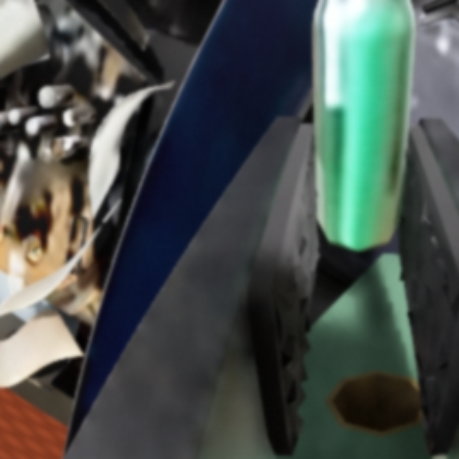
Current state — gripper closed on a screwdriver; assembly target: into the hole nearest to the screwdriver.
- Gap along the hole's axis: 37 mm

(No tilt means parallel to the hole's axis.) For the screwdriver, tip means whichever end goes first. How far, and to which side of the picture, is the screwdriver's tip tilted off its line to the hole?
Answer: 1.9° to the left

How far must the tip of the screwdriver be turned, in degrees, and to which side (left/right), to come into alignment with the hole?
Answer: 1.9 degrees, right
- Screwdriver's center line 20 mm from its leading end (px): (361, 127)

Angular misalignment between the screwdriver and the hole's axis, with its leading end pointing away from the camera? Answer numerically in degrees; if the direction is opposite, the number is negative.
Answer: +25.0

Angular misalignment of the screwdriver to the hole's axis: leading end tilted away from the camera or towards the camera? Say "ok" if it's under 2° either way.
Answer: Away
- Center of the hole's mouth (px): (379, 400)
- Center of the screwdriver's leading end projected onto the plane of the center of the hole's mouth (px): (358, 400)
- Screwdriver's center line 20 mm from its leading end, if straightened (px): (358, 111)

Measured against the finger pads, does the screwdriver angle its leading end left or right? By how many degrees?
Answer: 0.1° left
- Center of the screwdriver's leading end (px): (358, 228)

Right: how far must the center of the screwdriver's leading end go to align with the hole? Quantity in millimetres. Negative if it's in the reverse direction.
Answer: +4
